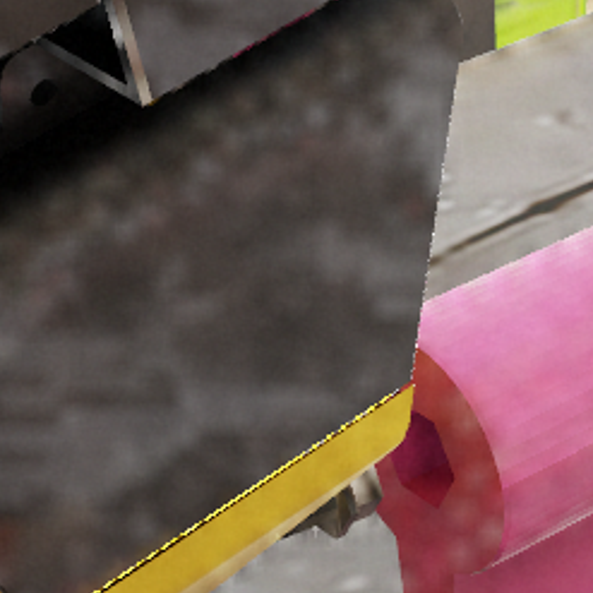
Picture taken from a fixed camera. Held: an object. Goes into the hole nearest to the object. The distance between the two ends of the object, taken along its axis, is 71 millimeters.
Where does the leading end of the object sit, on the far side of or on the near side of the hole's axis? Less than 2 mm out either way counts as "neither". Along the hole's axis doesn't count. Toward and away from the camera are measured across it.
neither
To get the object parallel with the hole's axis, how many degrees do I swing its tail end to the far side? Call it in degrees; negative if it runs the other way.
3
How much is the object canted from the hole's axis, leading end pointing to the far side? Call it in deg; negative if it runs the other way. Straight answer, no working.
3
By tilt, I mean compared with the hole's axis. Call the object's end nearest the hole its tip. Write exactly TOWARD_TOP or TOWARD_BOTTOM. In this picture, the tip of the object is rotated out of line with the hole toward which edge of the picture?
TOWARD_BOTTOM
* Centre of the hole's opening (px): [417, 454]
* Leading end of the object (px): [360, 480]
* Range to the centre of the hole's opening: 29.0 cm
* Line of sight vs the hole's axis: 60 degrees
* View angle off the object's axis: 58 degrees
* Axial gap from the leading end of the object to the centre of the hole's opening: 7 mm
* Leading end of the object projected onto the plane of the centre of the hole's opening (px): [414, 454]
